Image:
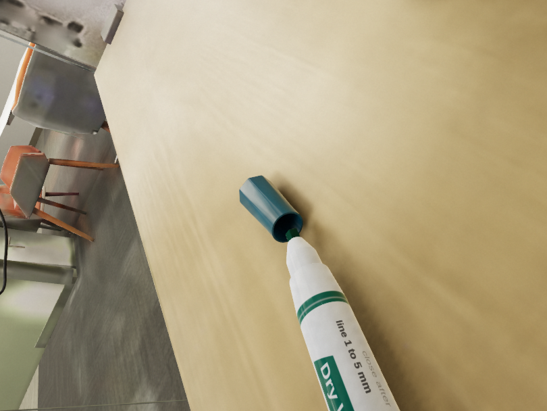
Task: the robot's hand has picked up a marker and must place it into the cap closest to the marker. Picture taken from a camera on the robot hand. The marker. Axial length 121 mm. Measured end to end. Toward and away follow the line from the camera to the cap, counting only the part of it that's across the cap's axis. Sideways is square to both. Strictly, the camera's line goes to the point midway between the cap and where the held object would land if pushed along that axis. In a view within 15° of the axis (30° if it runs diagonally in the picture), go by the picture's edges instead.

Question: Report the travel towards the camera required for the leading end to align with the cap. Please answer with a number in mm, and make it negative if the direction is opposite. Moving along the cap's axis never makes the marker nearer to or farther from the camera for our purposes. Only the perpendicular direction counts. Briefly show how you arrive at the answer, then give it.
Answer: Leading end at x=291, y=229, cap at x=287, y=227
Gap along the axis ≈ 5.3 mm
Pushed straight in, it lands at x=285, y=222
Its miss has a component of 4.5 px closer to the camera
Scale that way ≈ 1.84 px/mm
Offset = 4.5 / 1.84 = 2.4 mm
Answer: -2.4
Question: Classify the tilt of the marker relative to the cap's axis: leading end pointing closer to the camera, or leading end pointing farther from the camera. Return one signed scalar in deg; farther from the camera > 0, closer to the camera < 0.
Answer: -5
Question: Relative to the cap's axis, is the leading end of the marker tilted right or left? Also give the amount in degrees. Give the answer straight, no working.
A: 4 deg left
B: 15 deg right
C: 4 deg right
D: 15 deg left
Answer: B
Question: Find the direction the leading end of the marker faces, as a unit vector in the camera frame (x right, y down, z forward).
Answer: [-0.32, -0.59, 0.74]
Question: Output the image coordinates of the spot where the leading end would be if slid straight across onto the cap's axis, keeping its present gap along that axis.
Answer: x=293, y=233
